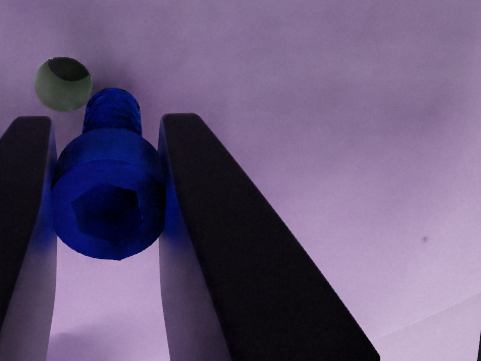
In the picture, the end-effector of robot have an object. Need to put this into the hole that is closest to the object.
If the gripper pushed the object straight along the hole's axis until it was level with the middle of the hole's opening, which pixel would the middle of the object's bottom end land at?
[113, 104]

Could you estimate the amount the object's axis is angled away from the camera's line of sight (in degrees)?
23°

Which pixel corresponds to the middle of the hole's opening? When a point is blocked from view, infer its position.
[62, 84]

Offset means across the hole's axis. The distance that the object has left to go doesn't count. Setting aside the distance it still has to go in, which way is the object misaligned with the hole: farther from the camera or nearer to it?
Farther

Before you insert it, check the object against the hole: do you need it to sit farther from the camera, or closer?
Closer

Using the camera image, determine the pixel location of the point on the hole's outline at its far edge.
[58, 111]

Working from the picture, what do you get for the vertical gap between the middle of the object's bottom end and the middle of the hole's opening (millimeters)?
3 mm

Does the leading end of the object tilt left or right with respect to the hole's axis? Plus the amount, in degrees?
0°

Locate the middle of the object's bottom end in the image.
[112, 112]

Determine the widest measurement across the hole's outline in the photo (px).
58 px

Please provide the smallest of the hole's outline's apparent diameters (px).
53 px

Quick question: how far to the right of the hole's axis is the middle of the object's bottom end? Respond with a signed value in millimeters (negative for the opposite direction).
8

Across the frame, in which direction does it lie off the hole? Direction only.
right
